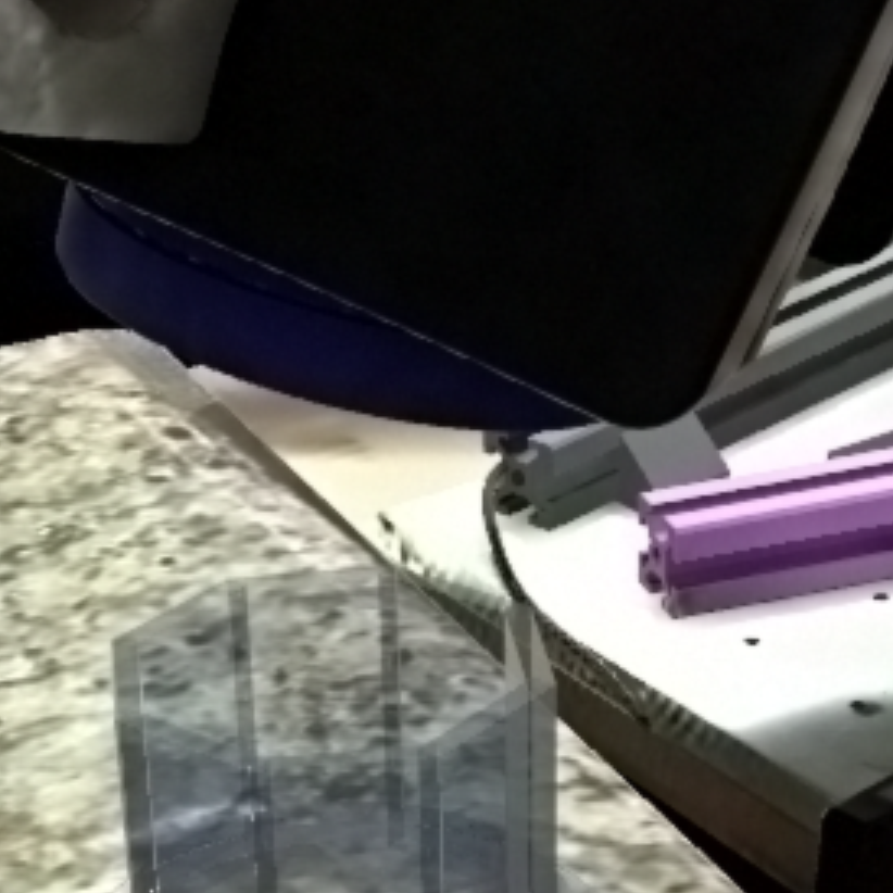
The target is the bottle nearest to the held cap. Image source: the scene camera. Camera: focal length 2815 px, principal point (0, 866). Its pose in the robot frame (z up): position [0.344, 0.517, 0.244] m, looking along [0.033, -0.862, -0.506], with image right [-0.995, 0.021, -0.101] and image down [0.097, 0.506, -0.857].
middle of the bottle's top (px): (326, 661)
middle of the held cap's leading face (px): (351, 310)
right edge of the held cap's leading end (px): (647, 374)
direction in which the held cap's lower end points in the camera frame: [-0.19, 0.85, 0.49]
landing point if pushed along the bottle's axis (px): (365, 666)

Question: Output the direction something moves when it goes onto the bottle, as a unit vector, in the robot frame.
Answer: [0.00, 0.00, -1.00]

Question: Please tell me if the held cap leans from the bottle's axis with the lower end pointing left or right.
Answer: left

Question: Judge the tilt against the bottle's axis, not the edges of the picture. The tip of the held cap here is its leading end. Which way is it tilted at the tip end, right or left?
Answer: left

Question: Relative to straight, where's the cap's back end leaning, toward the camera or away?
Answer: It's leaning away from the camera.

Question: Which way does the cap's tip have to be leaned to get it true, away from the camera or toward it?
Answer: Away

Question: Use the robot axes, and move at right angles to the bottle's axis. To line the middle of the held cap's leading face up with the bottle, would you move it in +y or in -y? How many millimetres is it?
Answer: -y, 1 mm

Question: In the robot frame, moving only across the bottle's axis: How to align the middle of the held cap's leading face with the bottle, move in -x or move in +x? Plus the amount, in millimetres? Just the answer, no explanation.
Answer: +x, 2 mm

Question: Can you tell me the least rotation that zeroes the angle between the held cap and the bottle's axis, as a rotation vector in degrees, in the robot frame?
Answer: [0, 17, 0]

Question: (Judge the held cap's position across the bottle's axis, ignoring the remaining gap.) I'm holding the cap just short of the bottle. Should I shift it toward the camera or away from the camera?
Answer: I should shift it away from the camera.

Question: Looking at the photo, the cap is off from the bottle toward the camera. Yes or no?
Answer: Yes

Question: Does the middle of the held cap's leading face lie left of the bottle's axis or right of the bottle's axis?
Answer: right

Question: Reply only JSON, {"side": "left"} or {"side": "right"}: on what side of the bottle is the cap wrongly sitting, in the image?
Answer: {"side": "right"}
